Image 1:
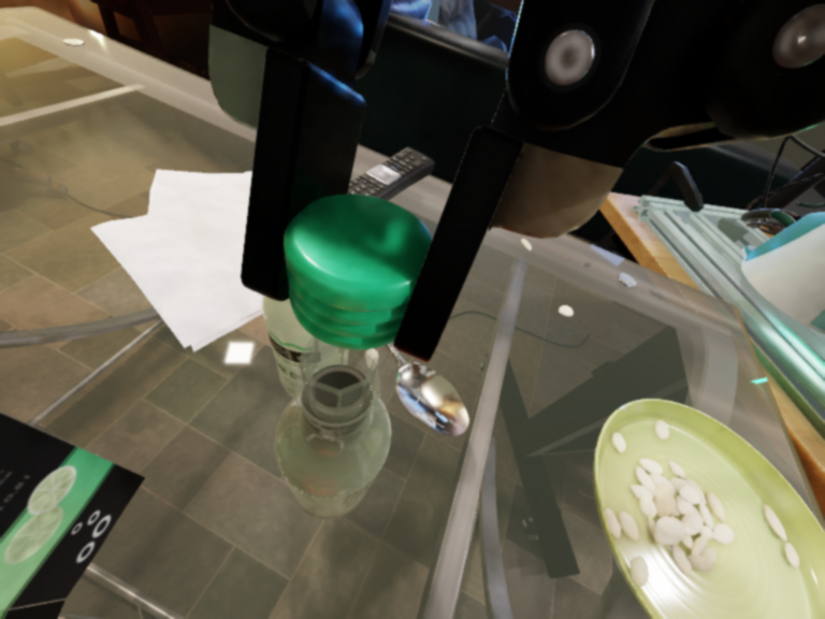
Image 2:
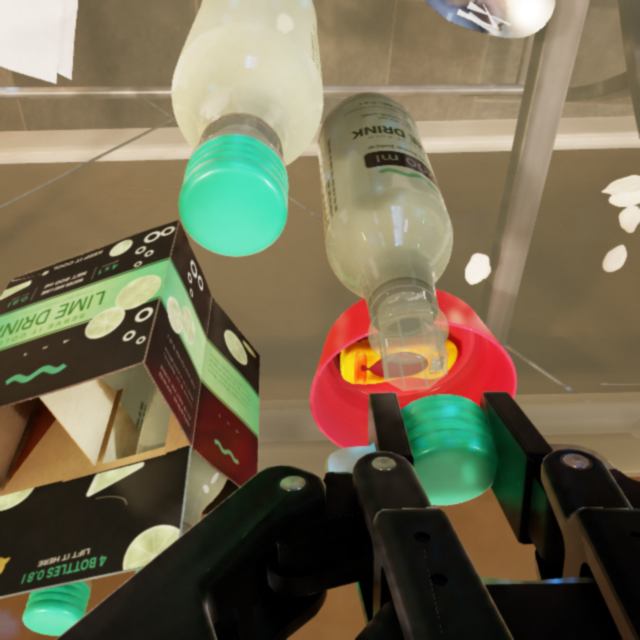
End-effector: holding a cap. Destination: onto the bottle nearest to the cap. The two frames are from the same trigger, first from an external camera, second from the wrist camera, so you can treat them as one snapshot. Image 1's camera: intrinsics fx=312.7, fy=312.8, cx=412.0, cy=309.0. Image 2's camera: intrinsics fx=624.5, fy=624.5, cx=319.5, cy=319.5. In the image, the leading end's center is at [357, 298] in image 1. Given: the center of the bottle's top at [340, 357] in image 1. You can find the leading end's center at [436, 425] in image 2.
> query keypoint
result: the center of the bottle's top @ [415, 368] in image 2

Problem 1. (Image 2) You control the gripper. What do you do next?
Shift the cap 2 mm left. Then slide it straight on.
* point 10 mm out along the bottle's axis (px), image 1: [342, 337]
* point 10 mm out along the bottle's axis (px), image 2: [421, 392]
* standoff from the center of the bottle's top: 24 mm
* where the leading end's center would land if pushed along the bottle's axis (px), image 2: [422, 362]
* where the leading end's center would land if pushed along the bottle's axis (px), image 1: [350, 354]

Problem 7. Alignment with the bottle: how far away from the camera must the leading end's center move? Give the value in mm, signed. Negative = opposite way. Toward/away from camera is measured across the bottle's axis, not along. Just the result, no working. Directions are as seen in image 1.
-1
